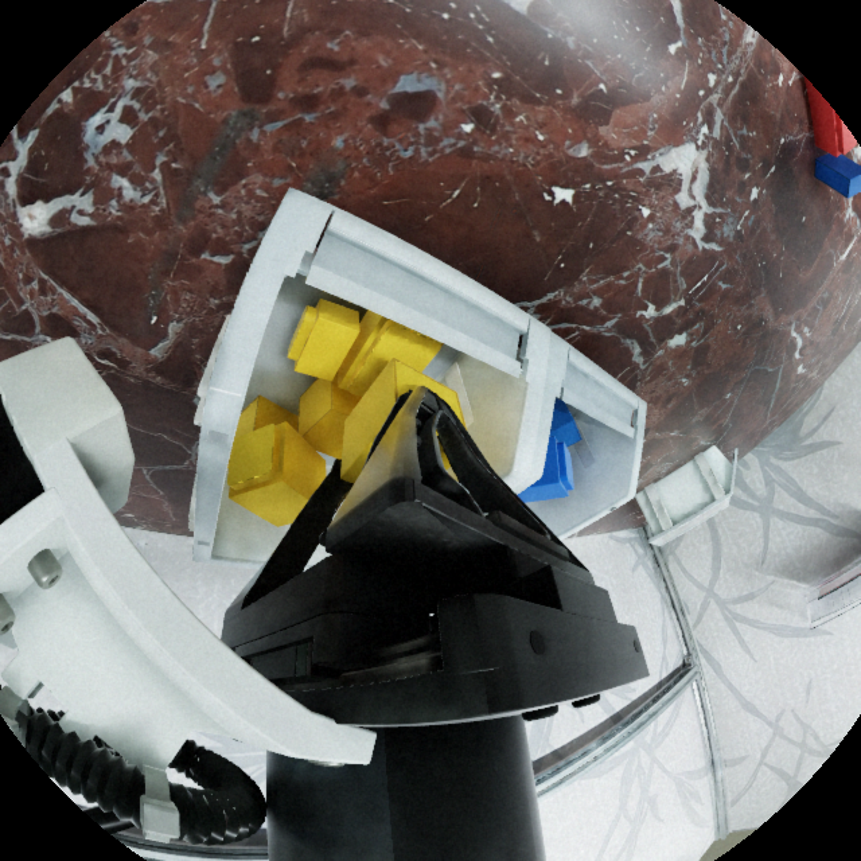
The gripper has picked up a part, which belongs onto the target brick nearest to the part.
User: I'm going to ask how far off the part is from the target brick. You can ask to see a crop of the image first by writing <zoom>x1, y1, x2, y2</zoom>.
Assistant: <zoom>310, 290, 520, 500</zoom>
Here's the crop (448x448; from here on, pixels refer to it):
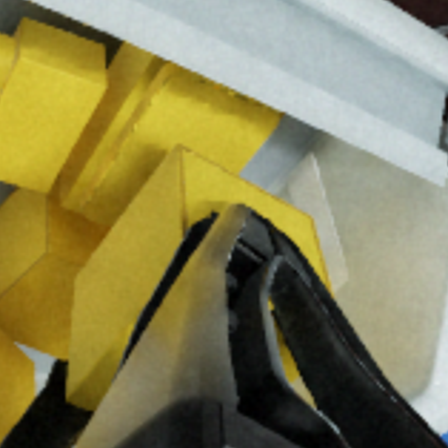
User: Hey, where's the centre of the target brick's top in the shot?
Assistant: (177, 168)
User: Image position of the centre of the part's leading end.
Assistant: (190, 247)
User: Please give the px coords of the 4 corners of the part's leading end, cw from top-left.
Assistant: (176, 141), (313, 216), (202, 333), (74, 278)
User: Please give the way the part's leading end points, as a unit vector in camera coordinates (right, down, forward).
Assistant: [-0.11, -0.70, 0.71]
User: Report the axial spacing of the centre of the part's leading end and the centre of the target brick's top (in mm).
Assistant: 17.1 mm
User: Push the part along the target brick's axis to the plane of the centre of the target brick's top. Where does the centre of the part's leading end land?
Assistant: (180, 187)
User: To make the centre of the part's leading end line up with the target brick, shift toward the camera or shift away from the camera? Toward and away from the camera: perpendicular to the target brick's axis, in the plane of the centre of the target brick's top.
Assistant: toward
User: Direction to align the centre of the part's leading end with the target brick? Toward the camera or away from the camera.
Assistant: toward
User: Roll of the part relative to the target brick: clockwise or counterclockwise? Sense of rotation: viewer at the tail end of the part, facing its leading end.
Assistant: clockwise
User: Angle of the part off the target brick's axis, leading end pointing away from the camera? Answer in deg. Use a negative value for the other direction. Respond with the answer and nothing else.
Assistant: +9.0
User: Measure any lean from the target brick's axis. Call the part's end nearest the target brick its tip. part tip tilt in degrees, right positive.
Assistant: 4.0
